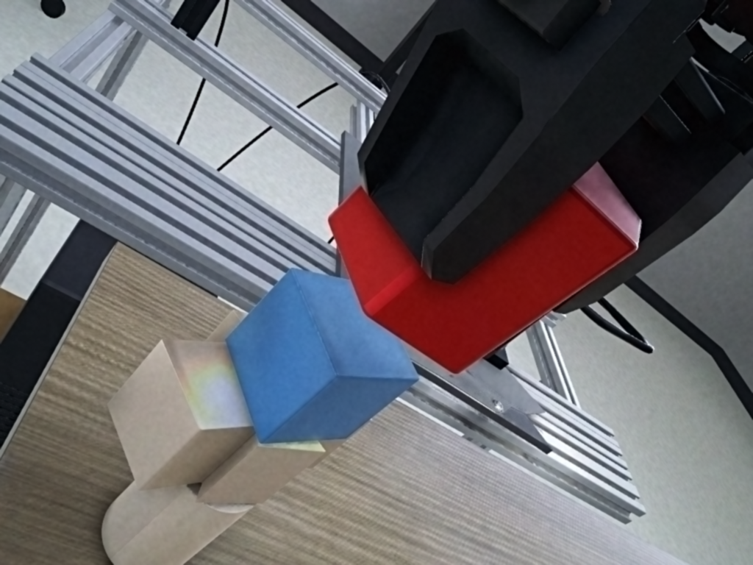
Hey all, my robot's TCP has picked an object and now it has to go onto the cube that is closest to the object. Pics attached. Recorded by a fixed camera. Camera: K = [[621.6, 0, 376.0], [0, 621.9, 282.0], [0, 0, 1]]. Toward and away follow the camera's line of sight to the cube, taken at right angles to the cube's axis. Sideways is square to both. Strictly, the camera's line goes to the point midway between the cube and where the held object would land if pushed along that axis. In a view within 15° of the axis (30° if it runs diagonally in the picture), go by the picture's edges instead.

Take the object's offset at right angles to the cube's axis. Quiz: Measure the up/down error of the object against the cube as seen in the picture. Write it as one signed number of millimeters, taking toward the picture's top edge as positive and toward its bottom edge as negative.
-0.8 mm
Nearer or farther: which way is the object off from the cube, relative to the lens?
Nearer
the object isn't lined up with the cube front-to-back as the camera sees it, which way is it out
forward, toward the camera
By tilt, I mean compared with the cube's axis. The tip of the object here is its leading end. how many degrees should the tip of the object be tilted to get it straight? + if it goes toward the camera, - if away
+2°
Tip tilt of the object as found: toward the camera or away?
As found, the tip is tilted 2° away from the camera.
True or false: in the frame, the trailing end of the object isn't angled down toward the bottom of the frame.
False
